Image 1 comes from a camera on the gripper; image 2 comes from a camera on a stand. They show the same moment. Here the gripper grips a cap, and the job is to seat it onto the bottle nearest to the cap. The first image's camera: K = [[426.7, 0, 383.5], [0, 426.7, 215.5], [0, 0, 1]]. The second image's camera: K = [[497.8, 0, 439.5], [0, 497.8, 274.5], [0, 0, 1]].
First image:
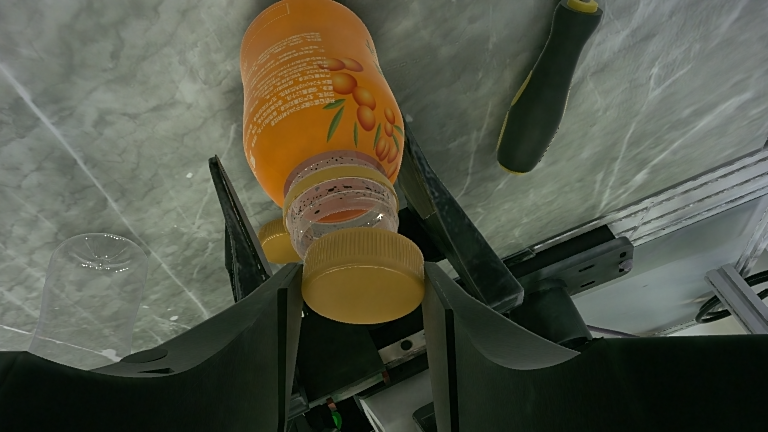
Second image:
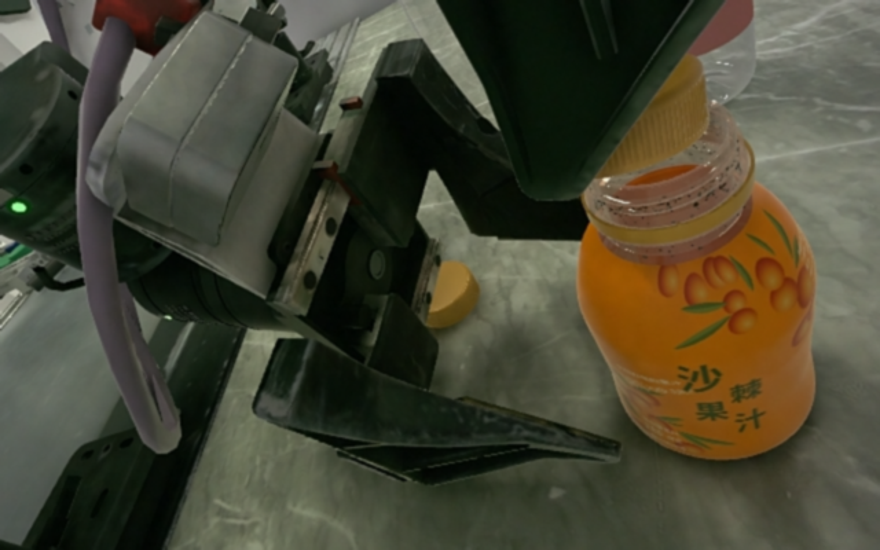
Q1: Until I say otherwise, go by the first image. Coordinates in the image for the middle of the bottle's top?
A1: [347, 240]
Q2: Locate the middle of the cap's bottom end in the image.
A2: [364, 264]
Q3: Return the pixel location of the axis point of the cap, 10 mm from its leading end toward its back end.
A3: [363, 289]
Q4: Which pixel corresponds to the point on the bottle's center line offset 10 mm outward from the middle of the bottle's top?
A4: [353, 265]
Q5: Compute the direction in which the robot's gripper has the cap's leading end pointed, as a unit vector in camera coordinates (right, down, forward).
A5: [-0.02, -0.76, 0.65]
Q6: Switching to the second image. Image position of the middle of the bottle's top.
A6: [653, 140]
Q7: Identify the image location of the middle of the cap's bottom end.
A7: [613, 137]
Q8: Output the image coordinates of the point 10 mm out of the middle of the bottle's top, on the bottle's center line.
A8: [644, 105]
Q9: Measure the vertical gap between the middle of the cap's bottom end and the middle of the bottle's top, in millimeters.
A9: 5 mm
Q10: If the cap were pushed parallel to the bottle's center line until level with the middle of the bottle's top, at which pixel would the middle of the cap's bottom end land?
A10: [618, 156]
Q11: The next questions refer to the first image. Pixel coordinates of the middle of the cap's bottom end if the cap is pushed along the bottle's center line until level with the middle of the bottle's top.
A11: [360, 251]
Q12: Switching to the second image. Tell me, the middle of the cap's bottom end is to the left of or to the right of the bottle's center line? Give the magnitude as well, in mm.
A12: Left, 8 mm
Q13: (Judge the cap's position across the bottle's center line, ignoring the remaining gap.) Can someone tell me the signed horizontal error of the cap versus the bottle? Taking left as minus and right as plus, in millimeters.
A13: -8 mm
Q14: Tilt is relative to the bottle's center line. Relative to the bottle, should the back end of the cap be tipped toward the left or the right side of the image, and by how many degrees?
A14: Toward the left side, 5 degrees
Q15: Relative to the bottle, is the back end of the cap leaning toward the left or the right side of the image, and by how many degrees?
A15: Toward the right side, 5 degrees
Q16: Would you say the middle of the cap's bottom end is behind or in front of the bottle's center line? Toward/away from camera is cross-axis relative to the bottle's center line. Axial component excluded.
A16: In front
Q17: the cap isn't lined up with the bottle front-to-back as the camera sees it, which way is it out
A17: forward, toward the camera
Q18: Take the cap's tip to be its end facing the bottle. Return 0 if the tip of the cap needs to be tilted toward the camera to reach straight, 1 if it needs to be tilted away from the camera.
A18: 1
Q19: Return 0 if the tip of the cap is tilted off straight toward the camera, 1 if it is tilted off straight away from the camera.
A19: 0
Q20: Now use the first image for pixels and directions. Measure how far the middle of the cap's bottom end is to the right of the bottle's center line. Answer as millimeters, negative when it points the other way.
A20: +4
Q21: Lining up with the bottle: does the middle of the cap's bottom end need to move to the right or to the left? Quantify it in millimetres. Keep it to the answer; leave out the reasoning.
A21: Left, 4 mm
